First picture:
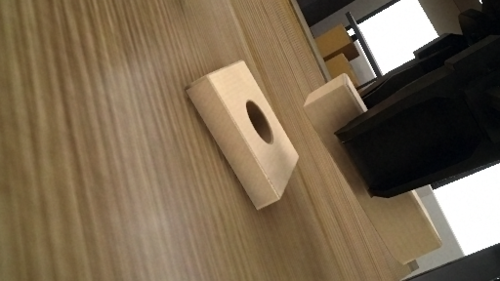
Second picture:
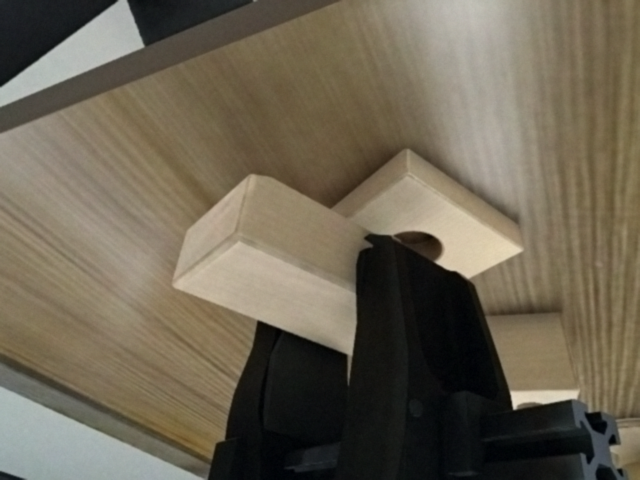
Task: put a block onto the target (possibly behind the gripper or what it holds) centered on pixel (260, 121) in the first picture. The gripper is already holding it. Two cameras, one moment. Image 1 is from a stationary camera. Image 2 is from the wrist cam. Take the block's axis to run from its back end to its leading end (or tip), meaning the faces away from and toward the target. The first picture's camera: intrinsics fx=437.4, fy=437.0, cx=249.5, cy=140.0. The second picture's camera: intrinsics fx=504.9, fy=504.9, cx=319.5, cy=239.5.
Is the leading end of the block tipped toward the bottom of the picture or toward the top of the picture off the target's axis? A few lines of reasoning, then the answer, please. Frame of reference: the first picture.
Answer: Leading end at [349, 176]
10 mm back along its center line: [375, 162]
If it were straight, that would be at [376, 164]
The difference has a component of 1.8 px toward the top of the picture
At about 3.0 px/mm, that's 1.8 / 3.0 = 0.6 mm
Its back end leans asin(0.6 / 10) = 3° that way, so its leading end points toward the bottom of the picture
Final answer: Down

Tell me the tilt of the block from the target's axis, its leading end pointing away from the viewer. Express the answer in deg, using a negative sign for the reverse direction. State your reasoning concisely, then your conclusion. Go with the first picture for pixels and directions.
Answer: If it were straight, the block would be seen about 79° from end-on
It's seen about 83° from end-on
Its back end leans 83 - 79 = 4° away from the viewer, so its leading end points toward the viewer
Final answer: -4

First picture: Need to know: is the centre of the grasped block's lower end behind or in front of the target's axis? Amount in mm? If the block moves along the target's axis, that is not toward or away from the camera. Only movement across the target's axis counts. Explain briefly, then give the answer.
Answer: The first picture: leading end at [349, 176], target at [260, 121]
The second picture: leading end at [329, 253], target at [412, 250]
Let g be the gap along the axis, d the offset away from the first picture's camera, and s the offset downward in the first picture
s ≈ 31.1 mm
In the first picture it looks 18.0 mm out along the axis: 0.95 g + 0.31 d - 0.03 s = 18.0
In the second picture it looks -19.2 mm across the axis (right is positive): -0.84 d - 0.54 s = -19.2
Solving: g = 19.0 mm, d = 2.9 mm
Final answer: Behind, 2.9 mm

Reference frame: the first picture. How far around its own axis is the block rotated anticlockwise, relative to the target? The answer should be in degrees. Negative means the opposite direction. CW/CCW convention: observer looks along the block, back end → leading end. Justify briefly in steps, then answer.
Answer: Across its leading end, its midline runs from [302, 102] to [393, 248]
Matched to the target, that would run from [302, 102] to [393, 247]
So it's rolled about 1° clockwise
Final answer: -1

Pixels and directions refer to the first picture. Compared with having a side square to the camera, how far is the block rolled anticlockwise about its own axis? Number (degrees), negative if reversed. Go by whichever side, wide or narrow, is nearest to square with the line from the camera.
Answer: 17
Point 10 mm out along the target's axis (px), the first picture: [284, 108]
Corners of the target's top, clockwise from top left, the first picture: [205, 73], [242, 57], [300, 157], [281, 201]
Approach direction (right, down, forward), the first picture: [-0.83, 0.44, 0.35]
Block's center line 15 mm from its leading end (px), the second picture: [323, 311]
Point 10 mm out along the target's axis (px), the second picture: [412, 279]
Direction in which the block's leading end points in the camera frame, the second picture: [0.10, -0.84, 0.54]
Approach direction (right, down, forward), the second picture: [0.09, -0.78, 0.61]
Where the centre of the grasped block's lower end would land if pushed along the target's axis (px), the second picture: [335, 195]
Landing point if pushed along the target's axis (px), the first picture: [301, 198]

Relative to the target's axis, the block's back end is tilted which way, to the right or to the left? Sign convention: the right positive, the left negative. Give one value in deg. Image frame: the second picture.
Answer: -1

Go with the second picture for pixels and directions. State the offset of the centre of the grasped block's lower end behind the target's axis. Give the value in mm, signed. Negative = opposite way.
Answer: -22.8
